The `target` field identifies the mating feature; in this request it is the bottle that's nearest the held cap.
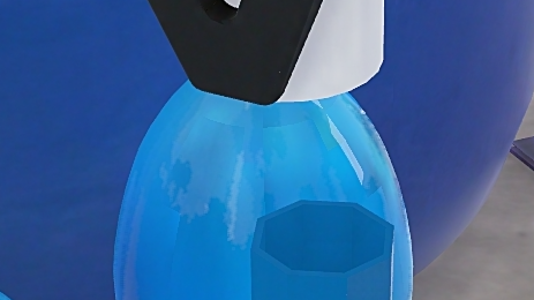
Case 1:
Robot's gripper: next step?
Move the held cap 6.0 mm to the right. Then slide it straight on.
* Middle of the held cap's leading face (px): [287, 56]
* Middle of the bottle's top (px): [323, 237]
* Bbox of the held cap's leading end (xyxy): [192, 14, 383, 102]
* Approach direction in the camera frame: [0.02, 0.89, 0.46]
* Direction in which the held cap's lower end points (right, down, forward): [0.03, 0.88, 0.47]
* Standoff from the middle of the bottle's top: 34.1 mm
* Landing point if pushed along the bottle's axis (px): [288, 235]
